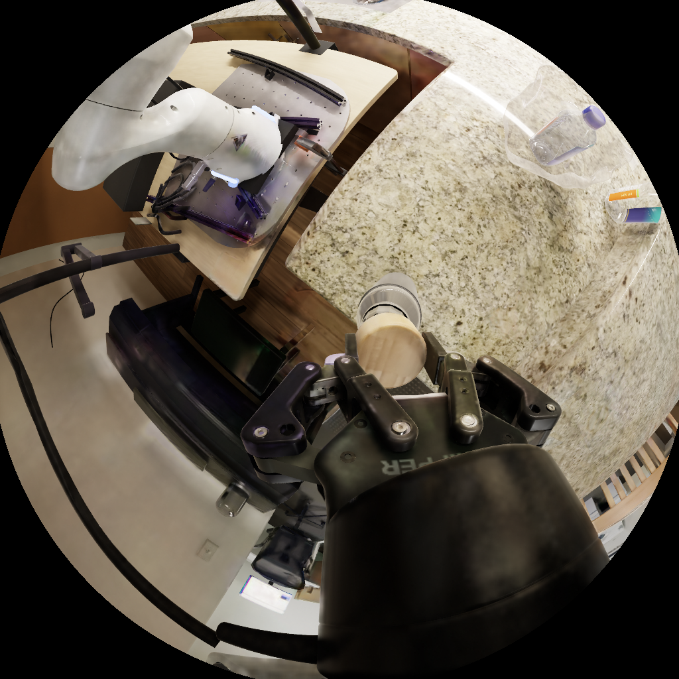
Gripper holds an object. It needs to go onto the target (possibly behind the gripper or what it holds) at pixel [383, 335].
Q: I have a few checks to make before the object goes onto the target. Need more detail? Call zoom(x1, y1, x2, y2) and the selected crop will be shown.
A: zoom(330, 290, 450, 410)
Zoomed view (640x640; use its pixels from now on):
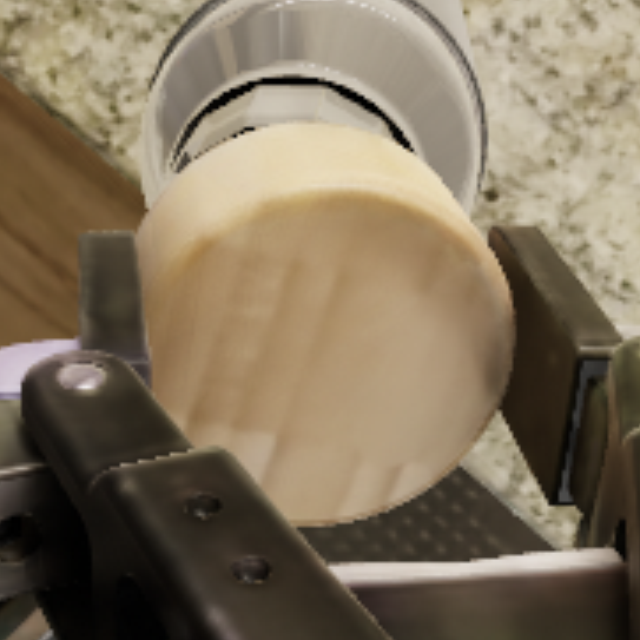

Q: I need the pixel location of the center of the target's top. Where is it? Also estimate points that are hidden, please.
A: (281, 242)

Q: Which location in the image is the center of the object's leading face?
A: (300, 289)

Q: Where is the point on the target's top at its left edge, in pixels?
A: (151, 205)

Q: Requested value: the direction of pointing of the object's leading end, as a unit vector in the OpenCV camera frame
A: [0.02, -0.41, 0.91]

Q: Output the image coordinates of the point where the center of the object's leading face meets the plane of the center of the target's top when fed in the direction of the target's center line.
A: (315, 230)

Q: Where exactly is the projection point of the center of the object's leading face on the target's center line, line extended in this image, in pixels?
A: (262, 302)

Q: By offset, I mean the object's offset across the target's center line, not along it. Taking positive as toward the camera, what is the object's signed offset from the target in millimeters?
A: +3.5 mm

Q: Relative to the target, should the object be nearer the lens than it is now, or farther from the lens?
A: Farther

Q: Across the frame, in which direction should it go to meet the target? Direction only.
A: left

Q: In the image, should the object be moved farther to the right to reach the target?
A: No
